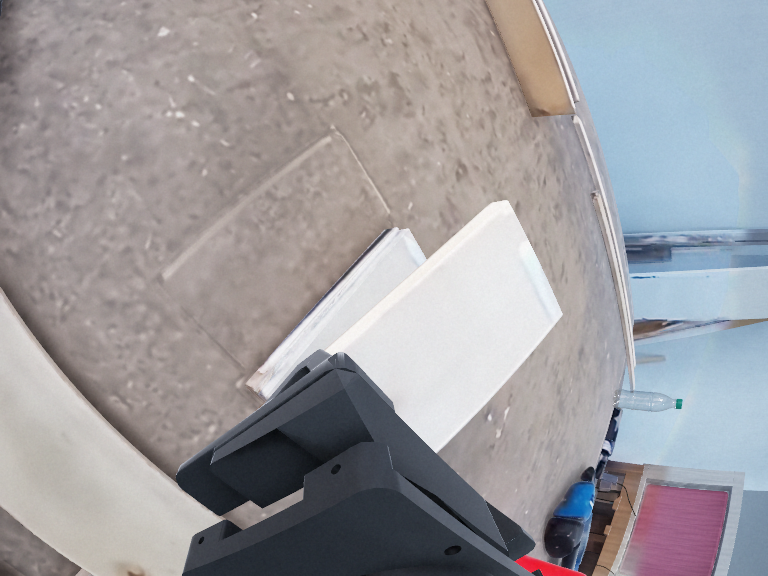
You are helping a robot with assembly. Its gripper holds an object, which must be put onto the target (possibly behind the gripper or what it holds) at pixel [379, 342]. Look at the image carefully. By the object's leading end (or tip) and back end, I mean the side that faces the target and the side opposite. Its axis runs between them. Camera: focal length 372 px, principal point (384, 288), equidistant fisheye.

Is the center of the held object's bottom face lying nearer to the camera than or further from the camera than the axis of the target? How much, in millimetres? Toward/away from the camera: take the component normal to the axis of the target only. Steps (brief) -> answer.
Leading end at (427, 355), target at (379, 342)
Gap along the axis ≈ 59.1 mm
Pushed straight on, it lands at (352, 345)
Its miss has a component of 26.4 px nearer to the camera
Scale that way ≈ 1.18 px/mm
Offset = 26.4 / 1.18 = 22.4 mm
Final answer: 22.4 mm nearer

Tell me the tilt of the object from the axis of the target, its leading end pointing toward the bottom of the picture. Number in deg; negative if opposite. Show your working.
Leading end at (427, 355)
10 mm back along its center line: (437, 360)
If it were straight, that would be at (443, 357)
The difference has a component of 3.7 px toward the bottom of the picture
At about 2.08 px/mm, that's 3.7 / 2.08 = 1.8 mm
Its back end leans asin(1.8 / 10) = 10° that way, so its leading end points toward the top of the picture
Final answer: -10

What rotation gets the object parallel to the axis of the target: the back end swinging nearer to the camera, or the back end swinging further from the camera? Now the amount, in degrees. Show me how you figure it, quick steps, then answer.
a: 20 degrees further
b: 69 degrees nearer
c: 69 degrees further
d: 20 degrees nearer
Leading end at (427, 355)
10 mm back along its center line: (437, 360)
If it were straight, that would be at (443, 357)
The difference has a component of 4.3 px nearer to the camera
At about 1.24 px/mm, that's 4.3 / 1.24 = 3.5 mm
Its back end leans asin(3.5 / 10) = 20° that way, so its leading end points further from the camera
Final answer: a

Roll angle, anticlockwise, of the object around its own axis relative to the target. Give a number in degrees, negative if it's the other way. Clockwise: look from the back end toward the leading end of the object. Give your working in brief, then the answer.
Across its leading end, its midline runs from (310, 461) to (522, 259)
Matched to the target, that would run from (311, 462) to (521, 258)
So it's rolled about 1° clockwise
Final answer: -1

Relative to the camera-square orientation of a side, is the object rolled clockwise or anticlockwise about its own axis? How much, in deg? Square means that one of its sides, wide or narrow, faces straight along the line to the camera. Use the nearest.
22 degrees clockwise

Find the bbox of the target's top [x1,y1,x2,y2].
[264, 226, 453, 469]

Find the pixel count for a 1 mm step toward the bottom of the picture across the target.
1.5

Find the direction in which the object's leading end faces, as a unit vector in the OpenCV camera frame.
[-0.37, -0.08, 0.92]
